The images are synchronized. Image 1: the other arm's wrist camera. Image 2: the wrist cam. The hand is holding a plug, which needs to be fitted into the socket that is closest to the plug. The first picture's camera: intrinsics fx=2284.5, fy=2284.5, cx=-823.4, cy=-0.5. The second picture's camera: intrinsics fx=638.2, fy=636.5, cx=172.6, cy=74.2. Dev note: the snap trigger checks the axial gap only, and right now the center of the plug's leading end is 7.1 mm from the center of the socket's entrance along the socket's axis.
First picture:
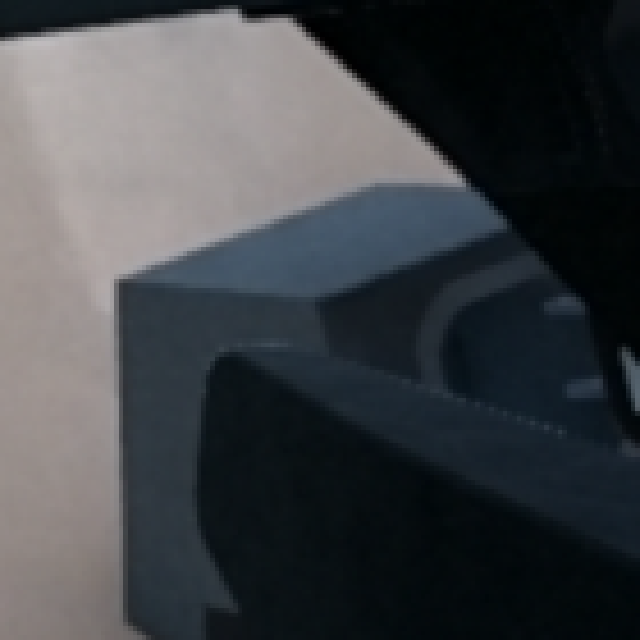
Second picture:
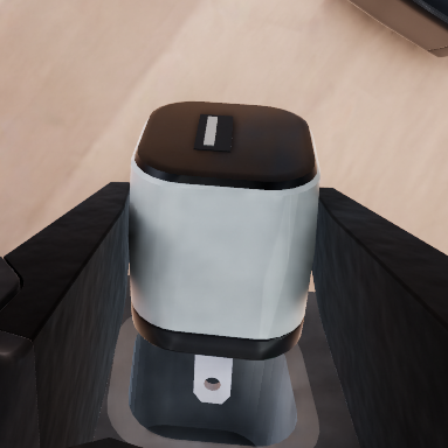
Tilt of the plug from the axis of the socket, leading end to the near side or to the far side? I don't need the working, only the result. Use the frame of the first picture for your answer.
near side
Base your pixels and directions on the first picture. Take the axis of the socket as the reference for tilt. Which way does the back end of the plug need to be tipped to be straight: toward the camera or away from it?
The back end needs to be tipped toward the camera.
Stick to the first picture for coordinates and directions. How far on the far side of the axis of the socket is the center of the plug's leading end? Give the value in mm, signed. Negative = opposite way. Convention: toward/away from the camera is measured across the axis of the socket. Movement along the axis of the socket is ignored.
-2.4
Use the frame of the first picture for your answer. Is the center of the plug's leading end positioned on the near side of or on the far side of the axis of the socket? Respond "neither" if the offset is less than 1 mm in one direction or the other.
near side
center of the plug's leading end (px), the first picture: [563, 346]
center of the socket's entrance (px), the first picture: [534, 388]
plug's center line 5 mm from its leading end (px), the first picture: [593, 346]
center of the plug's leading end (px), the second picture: [213, 371]
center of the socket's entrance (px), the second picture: [211, 374]
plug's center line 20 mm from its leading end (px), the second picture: [218, 283]
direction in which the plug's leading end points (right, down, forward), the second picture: [-0.02, 0.94, 0.34]
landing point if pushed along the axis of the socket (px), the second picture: [209, 402]
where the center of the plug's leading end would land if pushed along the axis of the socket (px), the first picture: [525, 342]
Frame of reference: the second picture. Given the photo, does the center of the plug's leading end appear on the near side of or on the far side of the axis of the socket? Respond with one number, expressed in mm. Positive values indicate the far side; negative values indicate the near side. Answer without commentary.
-7.4
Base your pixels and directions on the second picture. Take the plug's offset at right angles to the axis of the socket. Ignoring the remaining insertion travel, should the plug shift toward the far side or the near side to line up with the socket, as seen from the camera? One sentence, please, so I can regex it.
It should shift toward the far side.
